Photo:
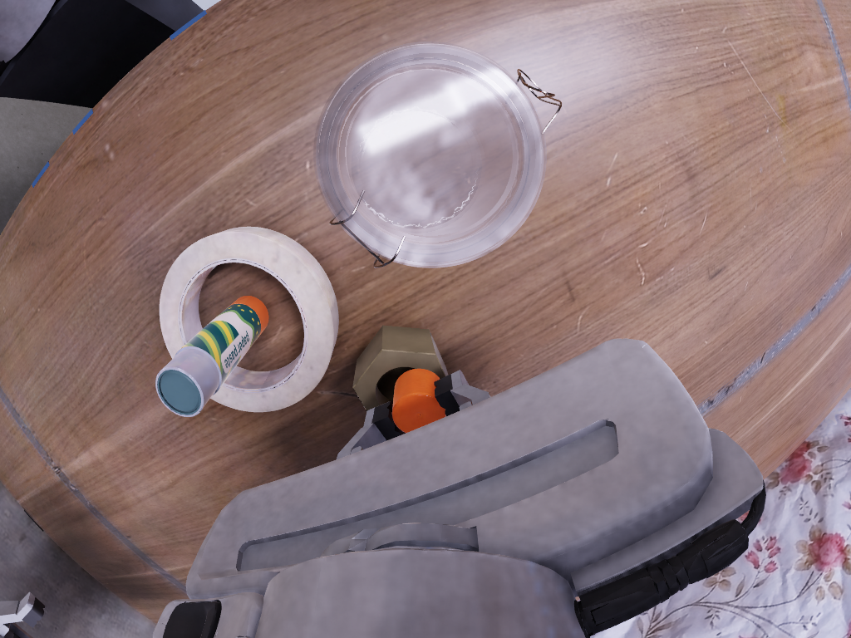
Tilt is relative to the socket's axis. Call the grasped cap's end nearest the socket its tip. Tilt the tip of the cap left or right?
Left
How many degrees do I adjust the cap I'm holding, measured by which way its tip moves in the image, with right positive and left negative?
-4.4°
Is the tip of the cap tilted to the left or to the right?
The tip is tilted to the right.
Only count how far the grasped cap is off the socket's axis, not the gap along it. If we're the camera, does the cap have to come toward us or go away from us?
away from us
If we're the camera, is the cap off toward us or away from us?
toward us
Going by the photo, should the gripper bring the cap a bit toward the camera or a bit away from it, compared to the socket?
A bit away from the camera, 4.6 mm.
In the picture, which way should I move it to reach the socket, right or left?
left
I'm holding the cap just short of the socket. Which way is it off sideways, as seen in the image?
Right.
